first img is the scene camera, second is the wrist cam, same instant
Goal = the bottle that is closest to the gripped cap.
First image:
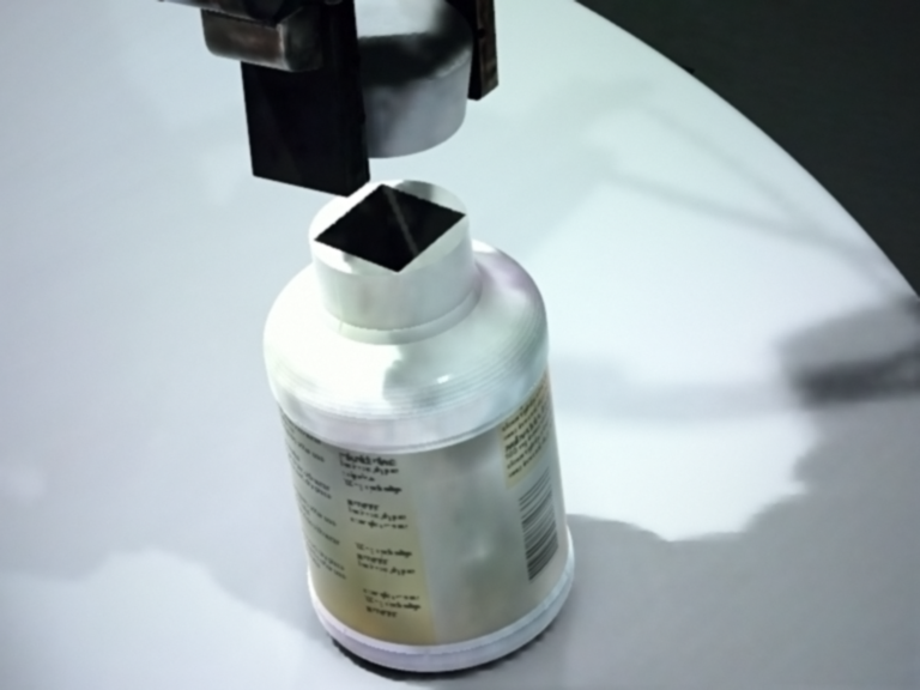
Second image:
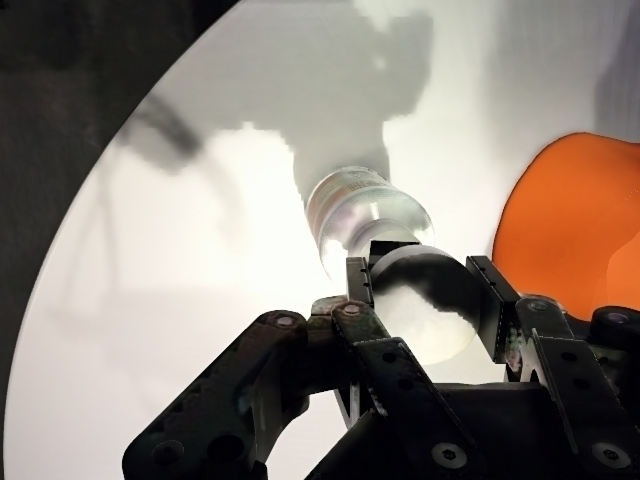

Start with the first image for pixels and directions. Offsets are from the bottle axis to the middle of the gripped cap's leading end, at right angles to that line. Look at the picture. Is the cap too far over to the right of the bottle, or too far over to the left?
left

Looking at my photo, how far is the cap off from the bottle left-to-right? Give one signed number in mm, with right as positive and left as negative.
-2 mm

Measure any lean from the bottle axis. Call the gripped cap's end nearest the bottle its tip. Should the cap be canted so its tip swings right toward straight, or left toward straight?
Right

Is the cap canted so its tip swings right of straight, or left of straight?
Left

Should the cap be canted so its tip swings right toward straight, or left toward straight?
Right
